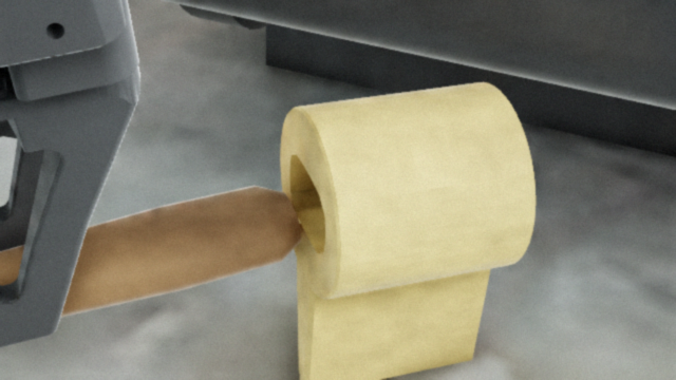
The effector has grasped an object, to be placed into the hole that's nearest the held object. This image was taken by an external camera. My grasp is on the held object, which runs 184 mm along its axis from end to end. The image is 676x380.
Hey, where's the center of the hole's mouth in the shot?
(306, 203)

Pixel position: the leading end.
(292, 216)

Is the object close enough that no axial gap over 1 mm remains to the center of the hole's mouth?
yes

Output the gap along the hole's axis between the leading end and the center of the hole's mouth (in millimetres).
1 mm

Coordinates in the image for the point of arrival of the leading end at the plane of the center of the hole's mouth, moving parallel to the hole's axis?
(295, 215)

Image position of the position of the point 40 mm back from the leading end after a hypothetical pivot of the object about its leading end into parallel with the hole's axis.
(120, 244)

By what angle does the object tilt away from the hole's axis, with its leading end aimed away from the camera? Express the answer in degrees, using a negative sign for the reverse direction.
-3.5

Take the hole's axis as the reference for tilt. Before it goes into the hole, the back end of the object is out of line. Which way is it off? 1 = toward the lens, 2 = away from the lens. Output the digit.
2

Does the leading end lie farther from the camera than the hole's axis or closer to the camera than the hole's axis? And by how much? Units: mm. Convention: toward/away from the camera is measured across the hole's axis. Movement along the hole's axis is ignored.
farther, 12 mm

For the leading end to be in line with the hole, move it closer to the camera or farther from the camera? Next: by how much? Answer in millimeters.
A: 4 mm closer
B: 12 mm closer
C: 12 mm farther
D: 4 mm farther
B

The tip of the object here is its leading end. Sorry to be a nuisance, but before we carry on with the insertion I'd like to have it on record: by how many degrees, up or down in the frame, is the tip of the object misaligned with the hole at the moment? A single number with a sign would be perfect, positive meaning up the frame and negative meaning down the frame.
+5.0°

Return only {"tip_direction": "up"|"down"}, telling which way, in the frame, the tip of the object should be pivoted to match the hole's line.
{"tip_direction": "down"}

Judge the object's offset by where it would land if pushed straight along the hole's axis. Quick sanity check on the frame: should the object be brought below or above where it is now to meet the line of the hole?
Above

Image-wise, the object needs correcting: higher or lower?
Higher
